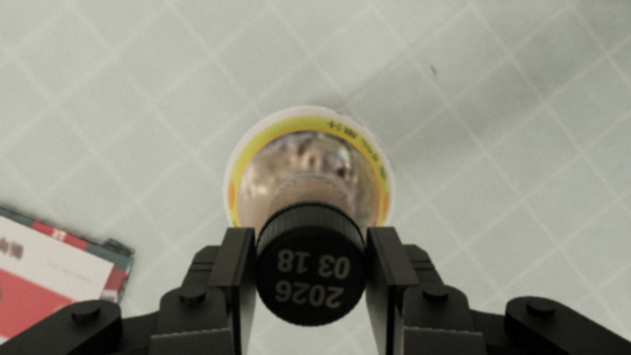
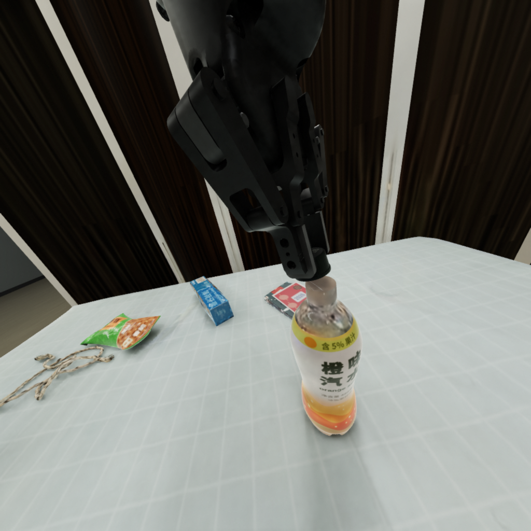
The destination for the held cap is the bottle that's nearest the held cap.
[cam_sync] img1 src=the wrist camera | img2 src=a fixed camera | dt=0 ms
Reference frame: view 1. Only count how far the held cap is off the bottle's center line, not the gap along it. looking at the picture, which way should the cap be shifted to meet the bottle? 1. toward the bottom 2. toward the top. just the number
2
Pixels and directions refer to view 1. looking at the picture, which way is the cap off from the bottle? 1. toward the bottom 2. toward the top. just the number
1
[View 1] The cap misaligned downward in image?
Yes
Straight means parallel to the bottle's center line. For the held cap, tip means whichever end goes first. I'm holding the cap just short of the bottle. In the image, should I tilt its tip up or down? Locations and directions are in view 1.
Down
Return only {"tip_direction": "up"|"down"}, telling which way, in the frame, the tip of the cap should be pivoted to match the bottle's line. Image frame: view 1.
{"tip_direction": "down"}
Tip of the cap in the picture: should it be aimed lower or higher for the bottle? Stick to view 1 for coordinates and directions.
lower
